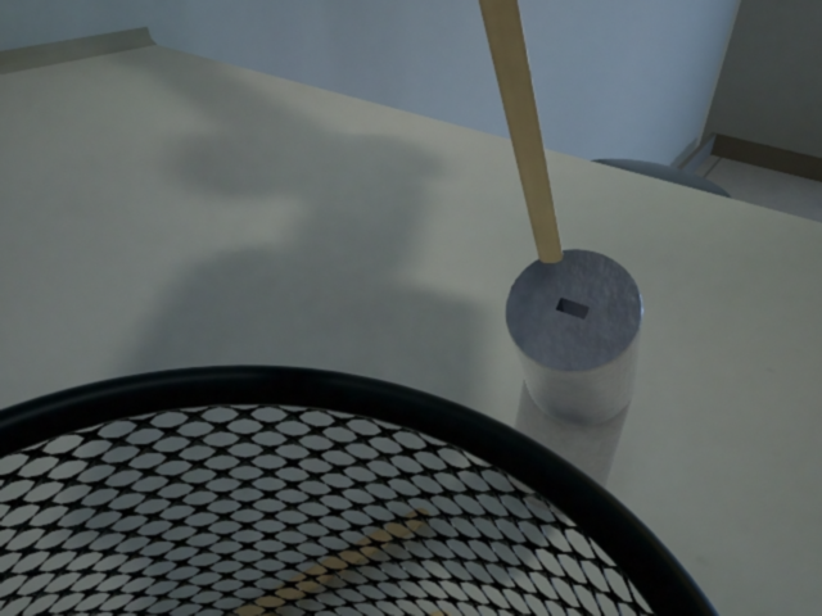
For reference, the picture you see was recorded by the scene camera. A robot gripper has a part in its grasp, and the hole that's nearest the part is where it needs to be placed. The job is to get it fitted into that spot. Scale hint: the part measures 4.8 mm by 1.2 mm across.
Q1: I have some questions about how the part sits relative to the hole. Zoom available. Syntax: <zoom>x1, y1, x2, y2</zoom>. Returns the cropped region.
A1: <zoom>470, 170, 650, 350</zoom>
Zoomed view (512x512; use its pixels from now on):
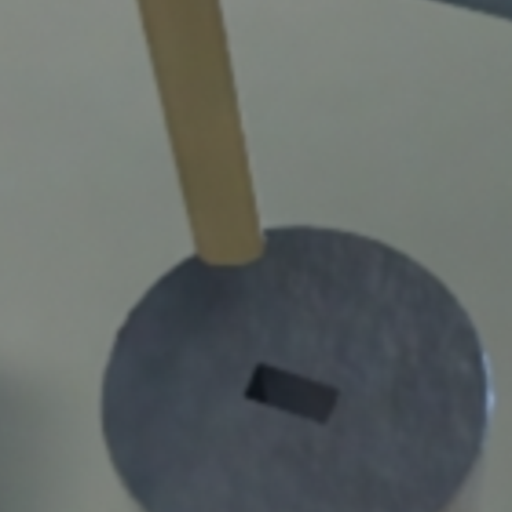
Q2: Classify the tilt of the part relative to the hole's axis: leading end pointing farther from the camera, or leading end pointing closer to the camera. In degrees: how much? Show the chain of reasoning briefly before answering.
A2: If it were straight, the part would be seen about 27° from end-on
It's seen about 29° from end-on
Its back end leans 29 - 27 = 2° farther from the camera, so its leading end points closer to the camera
=> 2° closer
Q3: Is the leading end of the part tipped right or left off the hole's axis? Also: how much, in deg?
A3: 1° right
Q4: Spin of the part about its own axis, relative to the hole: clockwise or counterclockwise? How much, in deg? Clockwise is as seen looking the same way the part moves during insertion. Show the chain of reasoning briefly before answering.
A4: Across its leading end, its midline runs from (201, 261) to (265, 255)
Matched to the hole, that would run from (203, 249) to (262, 267)
So it's rolled about 25° counterclockwise
=> 25° counterclockwise
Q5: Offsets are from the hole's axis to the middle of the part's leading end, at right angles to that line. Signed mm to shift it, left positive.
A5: -2.8 mm
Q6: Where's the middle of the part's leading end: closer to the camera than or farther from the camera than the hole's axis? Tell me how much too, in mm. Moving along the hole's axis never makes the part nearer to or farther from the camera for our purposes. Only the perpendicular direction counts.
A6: 5.4 mm farther
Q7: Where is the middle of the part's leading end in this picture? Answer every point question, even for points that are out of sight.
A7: (233, 258)
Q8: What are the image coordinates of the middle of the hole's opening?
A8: (291, 393)
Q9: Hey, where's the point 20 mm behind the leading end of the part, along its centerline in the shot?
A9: (202, 112)
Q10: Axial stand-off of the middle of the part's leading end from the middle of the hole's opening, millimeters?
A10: 13.7 mm
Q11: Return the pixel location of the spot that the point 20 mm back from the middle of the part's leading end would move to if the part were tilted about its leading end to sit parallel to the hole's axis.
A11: (210, 121)
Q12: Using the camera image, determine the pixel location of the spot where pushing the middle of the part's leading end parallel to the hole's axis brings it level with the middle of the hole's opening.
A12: (245, 335)
